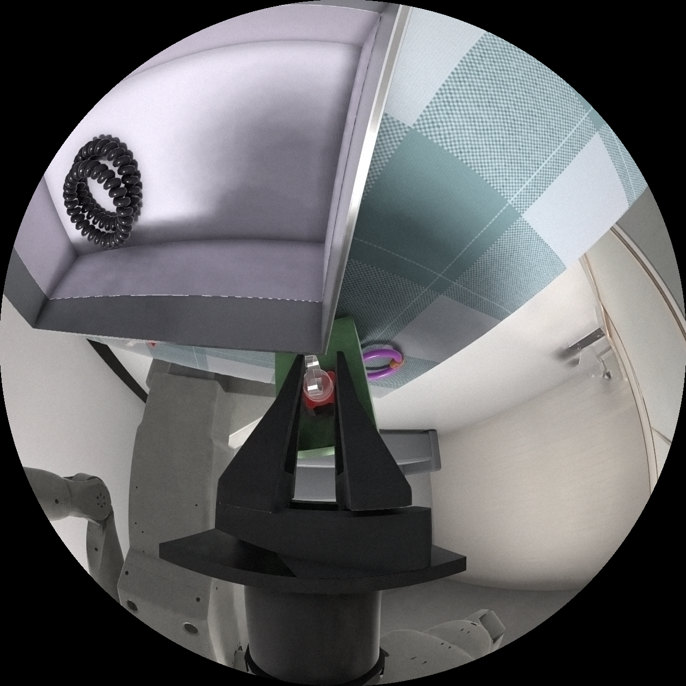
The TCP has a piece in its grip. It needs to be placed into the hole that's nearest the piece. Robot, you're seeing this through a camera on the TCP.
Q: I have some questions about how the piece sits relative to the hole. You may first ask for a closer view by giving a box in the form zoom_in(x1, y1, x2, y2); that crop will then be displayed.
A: zoom_in(270, 330, 370, 430)
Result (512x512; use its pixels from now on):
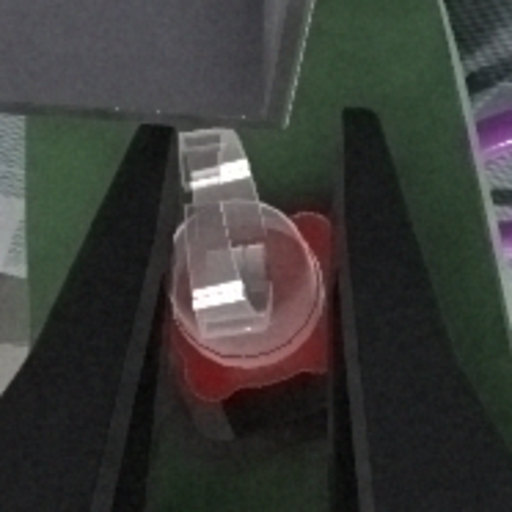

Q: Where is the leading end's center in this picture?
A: (254, 304)

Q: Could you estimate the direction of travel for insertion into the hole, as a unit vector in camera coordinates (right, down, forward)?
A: [0.21, 0.52, 0.83]

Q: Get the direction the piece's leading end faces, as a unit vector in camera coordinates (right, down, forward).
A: [0.06, 0.49, 0.87]

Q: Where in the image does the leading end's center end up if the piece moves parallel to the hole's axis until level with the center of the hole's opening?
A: (265, 317)

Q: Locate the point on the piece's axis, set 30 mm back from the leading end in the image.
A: (207, 199)

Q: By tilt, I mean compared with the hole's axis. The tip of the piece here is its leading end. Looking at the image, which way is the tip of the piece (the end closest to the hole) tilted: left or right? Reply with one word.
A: left

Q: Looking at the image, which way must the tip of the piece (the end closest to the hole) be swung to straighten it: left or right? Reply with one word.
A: right

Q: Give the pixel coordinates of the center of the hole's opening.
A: (268, 318)

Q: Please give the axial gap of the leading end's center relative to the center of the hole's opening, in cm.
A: 0.42 cm

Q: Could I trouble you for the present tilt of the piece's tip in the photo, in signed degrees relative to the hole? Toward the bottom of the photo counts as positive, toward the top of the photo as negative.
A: -2°
